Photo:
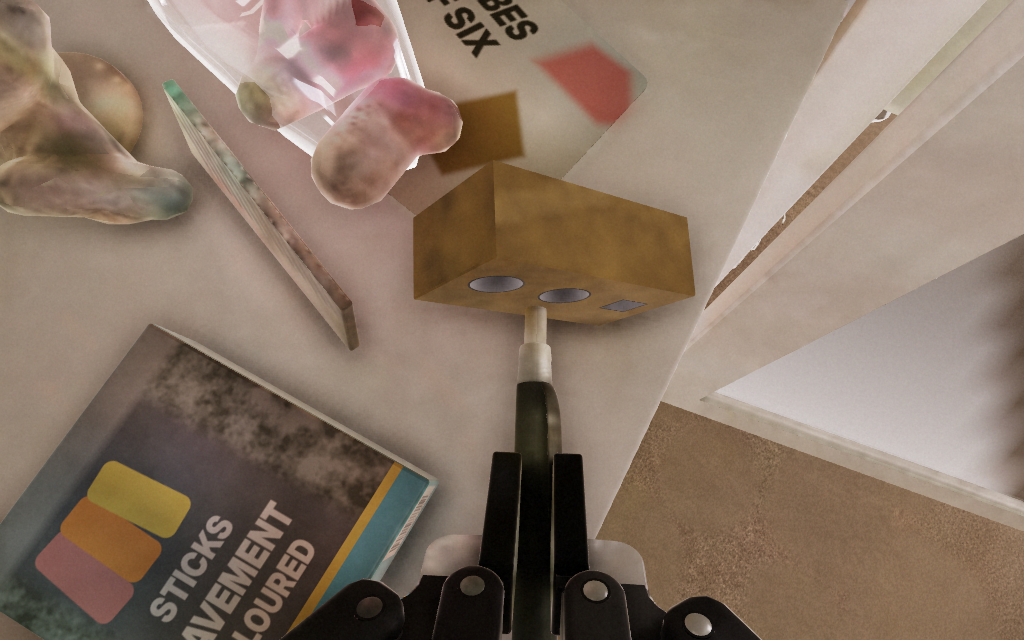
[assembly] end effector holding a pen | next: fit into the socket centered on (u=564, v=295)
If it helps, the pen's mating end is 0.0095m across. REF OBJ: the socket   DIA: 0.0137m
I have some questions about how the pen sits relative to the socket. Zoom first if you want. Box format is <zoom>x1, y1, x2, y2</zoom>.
<zoom>460, 260, 620, 420</zoom>
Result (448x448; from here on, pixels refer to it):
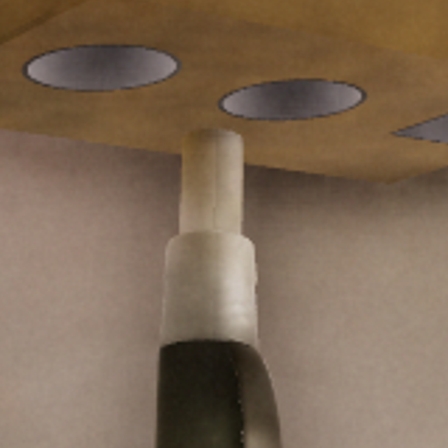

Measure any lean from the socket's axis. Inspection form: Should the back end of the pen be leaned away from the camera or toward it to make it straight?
The back end should be leaned 7° away from the camera.

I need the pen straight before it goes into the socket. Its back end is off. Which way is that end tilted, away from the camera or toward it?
Toward the camera.

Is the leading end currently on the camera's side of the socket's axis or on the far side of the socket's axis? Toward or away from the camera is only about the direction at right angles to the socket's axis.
far side

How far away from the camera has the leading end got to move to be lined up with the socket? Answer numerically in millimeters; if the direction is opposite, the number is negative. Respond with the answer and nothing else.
-4

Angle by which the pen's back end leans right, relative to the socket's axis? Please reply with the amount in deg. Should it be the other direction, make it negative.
-3

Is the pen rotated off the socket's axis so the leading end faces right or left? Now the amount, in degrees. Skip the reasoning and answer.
3 deg right

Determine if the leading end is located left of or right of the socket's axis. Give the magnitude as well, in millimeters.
8 mm left

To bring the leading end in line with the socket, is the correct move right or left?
right
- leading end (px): (212, 137)
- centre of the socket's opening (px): (292, 100)
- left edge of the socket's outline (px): (222, 104)
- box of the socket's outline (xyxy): [223, 80, 361, 119]
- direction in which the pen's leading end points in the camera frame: [0.02, -0.94, 0.35]
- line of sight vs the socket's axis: 74 deg
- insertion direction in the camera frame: [-0.04, -0.97, 0.24]
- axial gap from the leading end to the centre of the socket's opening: 2 mm
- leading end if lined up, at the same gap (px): (293, 122)
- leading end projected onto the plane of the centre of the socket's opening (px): (211, 116)
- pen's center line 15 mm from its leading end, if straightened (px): (220, 284)
